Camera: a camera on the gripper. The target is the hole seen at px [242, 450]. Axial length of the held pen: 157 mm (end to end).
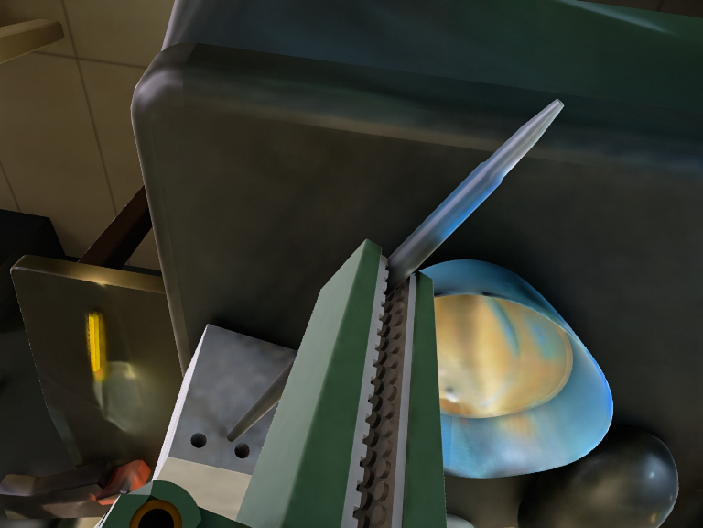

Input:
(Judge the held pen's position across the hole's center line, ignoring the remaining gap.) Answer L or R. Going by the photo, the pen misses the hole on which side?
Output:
L
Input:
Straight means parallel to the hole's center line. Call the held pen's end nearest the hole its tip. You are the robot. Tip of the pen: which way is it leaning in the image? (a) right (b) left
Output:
b
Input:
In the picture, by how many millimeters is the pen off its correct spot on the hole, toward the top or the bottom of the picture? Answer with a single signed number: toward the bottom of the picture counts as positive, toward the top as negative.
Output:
-3.2 mm
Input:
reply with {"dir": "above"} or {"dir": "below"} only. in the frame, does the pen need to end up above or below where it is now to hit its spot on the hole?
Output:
{"dir": "below"}
